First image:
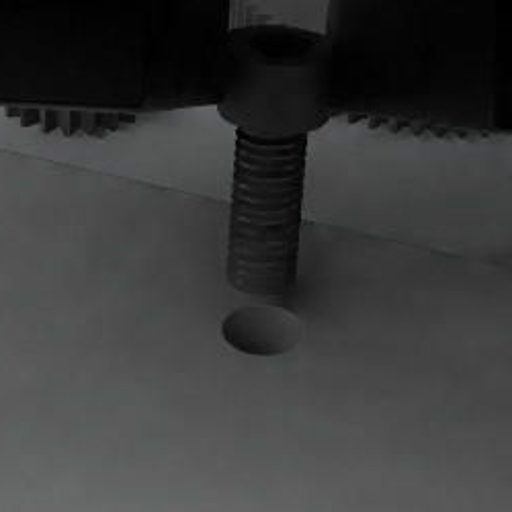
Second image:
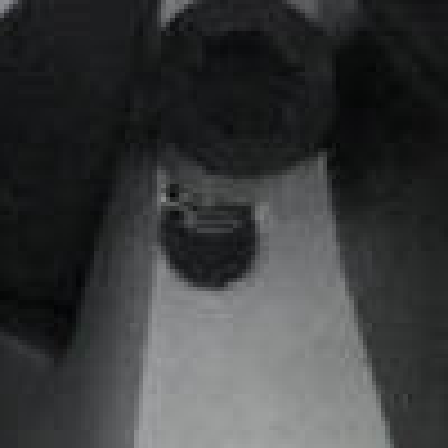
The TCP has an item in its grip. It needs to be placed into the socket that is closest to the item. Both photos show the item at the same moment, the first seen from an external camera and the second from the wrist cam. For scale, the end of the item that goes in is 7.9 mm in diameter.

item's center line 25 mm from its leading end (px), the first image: x=276, y=72
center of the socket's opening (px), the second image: x=215, y=230
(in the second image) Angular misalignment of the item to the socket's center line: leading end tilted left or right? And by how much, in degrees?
left, 1°
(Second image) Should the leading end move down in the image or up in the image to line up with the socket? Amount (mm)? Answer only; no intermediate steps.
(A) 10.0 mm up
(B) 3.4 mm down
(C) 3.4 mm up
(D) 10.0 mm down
B
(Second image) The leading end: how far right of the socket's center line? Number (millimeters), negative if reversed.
-0.5
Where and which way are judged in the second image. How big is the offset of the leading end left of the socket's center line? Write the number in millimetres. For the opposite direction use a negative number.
+0.5
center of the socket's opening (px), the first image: x=263, y=329
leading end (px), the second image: x=211, y=182
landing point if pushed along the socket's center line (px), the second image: x=208, y=186
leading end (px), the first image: x=260, y=278
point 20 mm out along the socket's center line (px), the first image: x=272, y=181
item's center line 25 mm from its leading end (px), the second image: x=239, y=95
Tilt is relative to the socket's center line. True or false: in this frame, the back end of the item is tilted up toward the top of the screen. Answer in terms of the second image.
True
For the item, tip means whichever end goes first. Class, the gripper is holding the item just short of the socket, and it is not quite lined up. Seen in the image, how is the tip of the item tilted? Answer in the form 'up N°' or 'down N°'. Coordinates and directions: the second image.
down 9°
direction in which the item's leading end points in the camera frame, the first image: [-0.06, 0.89, 0.46]
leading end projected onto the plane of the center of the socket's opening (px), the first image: x=258, y=310
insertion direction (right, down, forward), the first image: [-0.04, 0.81, 0.58]
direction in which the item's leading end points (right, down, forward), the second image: [0.00, 0.43, 0.90]
